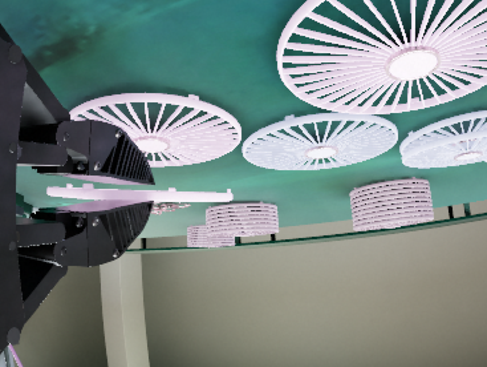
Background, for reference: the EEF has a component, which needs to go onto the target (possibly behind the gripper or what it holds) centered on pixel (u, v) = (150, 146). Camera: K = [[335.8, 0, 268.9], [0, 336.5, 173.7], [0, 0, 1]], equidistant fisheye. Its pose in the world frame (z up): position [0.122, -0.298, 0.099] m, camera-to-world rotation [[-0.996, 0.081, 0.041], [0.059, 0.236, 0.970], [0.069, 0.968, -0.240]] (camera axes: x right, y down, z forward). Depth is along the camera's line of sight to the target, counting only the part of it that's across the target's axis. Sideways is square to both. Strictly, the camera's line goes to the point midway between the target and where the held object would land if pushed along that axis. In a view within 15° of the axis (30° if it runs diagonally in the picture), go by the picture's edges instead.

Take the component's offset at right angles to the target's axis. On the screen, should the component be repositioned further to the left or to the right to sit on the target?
It should be repositioned further to the right.
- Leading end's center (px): (140, 186)
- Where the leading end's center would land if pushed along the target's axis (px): (141, 147)
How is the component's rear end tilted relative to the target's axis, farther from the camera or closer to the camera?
Farther
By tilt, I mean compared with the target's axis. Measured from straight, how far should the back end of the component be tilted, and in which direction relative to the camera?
12°, toward the camera
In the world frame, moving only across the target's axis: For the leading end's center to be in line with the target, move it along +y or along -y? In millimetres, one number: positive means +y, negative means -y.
-0.2
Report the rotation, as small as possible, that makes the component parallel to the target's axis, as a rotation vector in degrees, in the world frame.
[10, -6, 0]
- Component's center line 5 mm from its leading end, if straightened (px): (139, 193)
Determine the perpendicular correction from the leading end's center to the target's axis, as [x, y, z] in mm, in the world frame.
[-8.2, -0.2, 0.0]
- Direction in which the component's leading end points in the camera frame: [0.02, -1.00, 0.06]
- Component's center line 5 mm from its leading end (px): (139, 193)
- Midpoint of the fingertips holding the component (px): (132, 191)
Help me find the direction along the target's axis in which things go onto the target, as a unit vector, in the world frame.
[0.00, 0.00, -1.00]
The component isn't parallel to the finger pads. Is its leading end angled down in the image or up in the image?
Up
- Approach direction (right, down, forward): [-0.07, -0.97, 0.24]
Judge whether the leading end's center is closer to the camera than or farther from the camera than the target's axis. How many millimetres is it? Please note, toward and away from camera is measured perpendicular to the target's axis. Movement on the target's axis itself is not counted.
Hard to tell from this view: probably between 2.0 mm farther and 15.0 mm farther. I'd look again from closer, or from another side.
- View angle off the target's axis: 71°
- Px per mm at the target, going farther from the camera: 0.4
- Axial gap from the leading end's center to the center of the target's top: 30.6 mm
